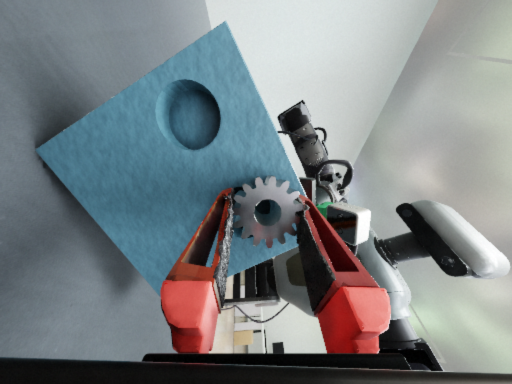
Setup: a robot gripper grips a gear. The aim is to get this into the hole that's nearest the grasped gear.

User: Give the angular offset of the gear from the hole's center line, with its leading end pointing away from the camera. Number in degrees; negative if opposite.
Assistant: 7
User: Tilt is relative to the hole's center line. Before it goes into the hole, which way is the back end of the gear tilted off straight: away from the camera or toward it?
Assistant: The back end is tilted 7° toward the camera.
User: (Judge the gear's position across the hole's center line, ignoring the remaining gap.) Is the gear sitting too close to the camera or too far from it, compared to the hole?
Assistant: Too close
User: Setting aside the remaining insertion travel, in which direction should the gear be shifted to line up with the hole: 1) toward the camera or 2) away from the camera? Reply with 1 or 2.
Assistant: 2
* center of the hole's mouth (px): (244, 213)
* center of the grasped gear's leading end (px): (264, 204)
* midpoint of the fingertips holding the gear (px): (264, 198)
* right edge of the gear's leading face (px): (293, 205)
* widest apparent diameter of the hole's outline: 55 px
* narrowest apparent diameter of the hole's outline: 52 px
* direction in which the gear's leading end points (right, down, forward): [-0.01, -0.11, 0.99]
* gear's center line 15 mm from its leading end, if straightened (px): (266, 211)
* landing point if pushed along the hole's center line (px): (264, 202)
